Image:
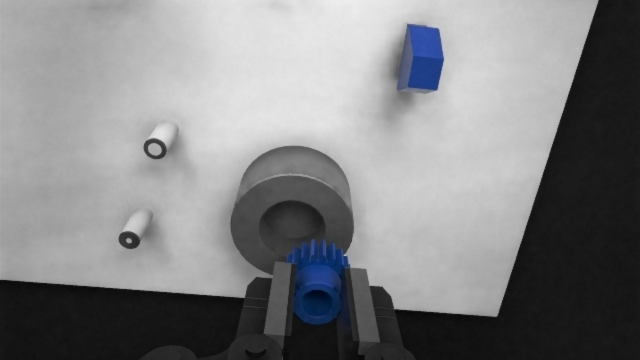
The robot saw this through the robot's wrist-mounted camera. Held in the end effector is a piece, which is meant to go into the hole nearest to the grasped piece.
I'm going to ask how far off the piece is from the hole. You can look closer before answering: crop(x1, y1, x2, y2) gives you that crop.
crop(200, 140, 420, 360)
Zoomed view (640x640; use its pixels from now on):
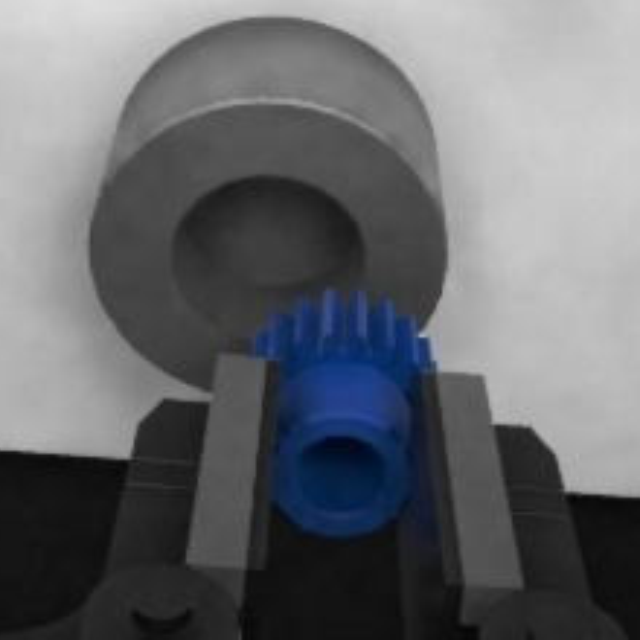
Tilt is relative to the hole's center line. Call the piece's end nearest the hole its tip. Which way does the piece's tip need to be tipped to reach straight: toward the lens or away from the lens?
Toward the lens, by 6°.
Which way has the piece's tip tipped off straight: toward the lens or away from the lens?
Away from the lens, by 6°.
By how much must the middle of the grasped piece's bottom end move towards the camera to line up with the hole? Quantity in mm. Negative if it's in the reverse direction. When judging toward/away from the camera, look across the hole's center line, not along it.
7.0
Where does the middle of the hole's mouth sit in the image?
(268, 260)
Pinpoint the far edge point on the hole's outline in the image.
(266, 341)
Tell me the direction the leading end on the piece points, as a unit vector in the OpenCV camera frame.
[-0.01, -0.36, 0.93]
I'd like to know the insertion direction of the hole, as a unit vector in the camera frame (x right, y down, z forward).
[0.00, -0.46, 0.89]
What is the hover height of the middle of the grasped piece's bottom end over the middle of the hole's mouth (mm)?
13.1
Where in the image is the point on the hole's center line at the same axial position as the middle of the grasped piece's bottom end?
(263, 322)
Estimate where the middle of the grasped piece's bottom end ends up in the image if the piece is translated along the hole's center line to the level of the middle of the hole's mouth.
(340, 311)
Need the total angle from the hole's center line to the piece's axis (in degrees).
6
